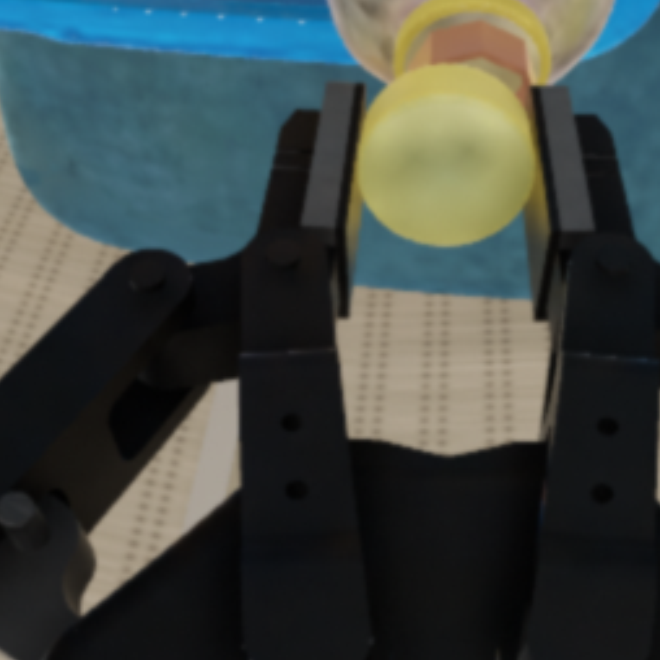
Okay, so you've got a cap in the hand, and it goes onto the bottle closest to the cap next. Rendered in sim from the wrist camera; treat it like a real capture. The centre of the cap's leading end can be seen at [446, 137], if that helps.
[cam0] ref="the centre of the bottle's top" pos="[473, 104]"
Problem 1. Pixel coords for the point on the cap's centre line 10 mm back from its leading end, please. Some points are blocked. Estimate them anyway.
[446, 164]
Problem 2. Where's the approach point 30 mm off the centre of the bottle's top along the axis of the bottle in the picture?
[474, 223]
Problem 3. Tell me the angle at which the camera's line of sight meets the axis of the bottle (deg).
39
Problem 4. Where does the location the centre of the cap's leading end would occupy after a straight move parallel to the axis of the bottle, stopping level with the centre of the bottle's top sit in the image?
[446, 113]
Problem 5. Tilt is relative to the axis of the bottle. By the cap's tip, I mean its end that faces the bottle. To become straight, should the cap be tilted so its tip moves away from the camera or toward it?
It should be tilted so its tip moves toward the camera.
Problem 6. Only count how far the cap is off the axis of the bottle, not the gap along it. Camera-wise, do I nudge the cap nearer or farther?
nearer
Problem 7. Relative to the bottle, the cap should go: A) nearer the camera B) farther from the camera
A
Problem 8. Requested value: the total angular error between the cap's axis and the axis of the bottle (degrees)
14
